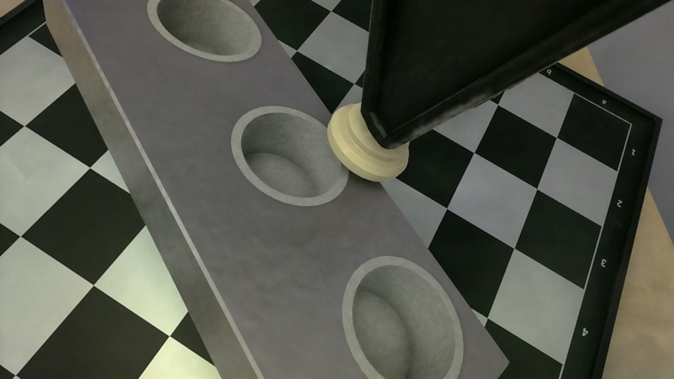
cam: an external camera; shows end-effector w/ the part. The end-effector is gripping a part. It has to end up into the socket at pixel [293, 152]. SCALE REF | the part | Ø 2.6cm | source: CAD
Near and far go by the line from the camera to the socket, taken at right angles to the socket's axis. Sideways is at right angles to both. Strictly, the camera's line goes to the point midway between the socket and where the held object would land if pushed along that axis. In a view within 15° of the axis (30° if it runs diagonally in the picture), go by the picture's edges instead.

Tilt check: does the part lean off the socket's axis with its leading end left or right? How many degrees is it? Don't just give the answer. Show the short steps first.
Leading end at (365, 146)
10 mm back along its center line: (384, 124)
If it were straight, that would be at (382, 123)
The difference has a component of 1.0 px right
At about 3.6 px/mm, that's 1.0 / 3.6 = 0.3 mm
Its tail end leans asin(0.3 / 10) = 2° that way, so its leading end points left
=> Left, 2°

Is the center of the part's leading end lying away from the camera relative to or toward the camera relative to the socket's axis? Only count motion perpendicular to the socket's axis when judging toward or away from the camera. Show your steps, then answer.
Leading end at (365, 146), socket at (293, 152)
Gap along the axis ≈ 3.9 mm
Pushed straight in, it lands at (359, 154)
Its miss has a component of 35.8 px away from the camera
Scale that way ≈ 2.37 px/mm
Offset = 35.8 / 2.37 = 15.1 mm
=> Away
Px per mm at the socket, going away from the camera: 2.6
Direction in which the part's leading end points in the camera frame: [-0.46, 0.53, 0.71]
